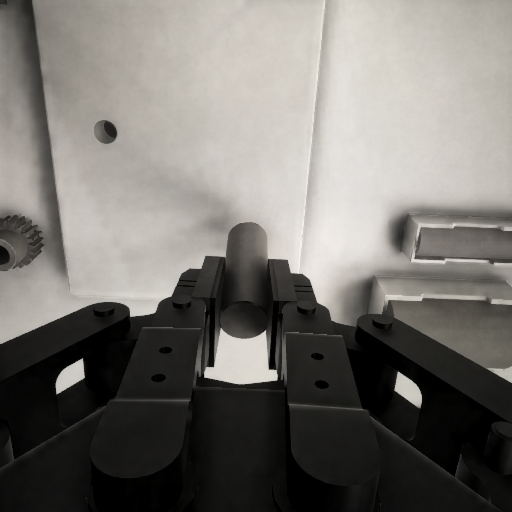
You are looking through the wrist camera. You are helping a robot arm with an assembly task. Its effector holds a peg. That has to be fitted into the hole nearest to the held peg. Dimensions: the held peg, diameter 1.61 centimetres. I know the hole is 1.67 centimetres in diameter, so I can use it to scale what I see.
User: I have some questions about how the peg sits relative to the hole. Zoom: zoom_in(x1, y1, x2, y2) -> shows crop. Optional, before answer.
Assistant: zoom_in(140, 160, 360, 380)
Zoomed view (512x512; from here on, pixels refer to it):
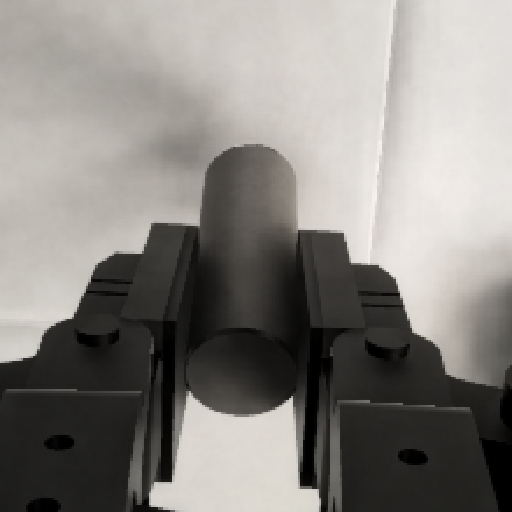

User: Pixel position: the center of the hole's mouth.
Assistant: [250, 186]

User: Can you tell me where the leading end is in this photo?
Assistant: [250, 183]

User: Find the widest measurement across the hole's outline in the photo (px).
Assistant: 89 px

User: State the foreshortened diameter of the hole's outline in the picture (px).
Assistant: 82 px

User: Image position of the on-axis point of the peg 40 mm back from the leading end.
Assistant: [243, 331]

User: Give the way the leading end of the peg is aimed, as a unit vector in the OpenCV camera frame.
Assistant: [0.01, -0.56, 0.83]

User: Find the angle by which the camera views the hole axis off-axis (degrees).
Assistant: 22 degrees

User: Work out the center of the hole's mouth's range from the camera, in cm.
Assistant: 20.0 cm

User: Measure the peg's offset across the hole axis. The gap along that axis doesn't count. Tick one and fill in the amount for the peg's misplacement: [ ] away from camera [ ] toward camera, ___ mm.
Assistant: Toward camera, 6 mm

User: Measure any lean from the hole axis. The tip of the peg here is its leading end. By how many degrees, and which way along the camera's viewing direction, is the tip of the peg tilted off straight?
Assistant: 11° toward the camera

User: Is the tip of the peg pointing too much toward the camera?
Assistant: Yes
